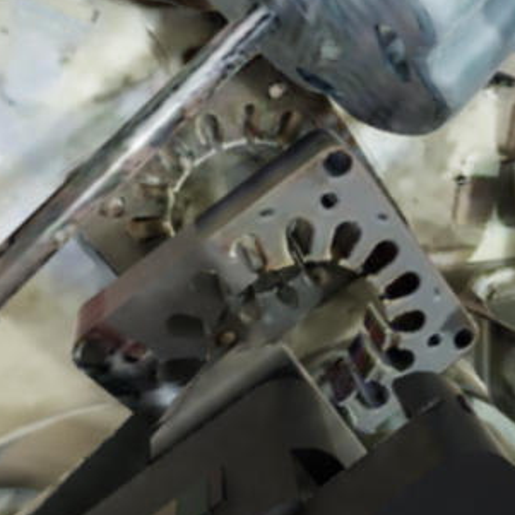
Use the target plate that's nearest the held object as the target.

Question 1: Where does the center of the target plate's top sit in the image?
[250, 218]
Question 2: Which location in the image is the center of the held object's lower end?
[287, 314]
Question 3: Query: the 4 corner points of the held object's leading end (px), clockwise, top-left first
[63, 317], [325, 118], [462, 311], [255, 480]
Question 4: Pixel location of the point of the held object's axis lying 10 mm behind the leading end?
[297, 338]
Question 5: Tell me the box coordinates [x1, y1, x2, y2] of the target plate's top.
[44, 32, 418, 388]
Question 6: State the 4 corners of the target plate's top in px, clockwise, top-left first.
[44, 197], [289, 32], [418, 236], [216, 388]
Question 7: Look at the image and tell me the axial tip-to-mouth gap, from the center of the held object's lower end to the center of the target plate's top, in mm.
21.2
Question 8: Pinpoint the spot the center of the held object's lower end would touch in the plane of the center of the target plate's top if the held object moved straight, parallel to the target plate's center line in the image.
[271, 276]
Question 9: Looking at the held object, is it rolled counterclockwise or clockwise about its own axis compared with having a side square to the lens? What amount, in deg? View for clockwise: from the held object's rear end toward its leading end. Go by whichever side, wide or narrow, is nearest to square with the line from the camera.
16 degrees counterclockwise
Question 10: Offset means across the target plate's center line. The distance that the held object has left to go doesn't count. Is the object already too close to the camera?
No
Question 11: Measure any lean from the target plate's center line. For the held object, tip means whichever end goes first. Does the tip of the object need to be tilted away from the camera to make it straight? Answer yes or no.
yes
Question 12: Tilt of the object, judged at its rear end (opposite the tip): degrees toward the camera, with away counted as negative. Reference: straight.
-5°
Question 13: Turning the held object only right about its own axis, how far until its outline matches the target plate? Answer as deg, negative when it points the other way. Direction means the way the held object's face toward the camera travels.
3
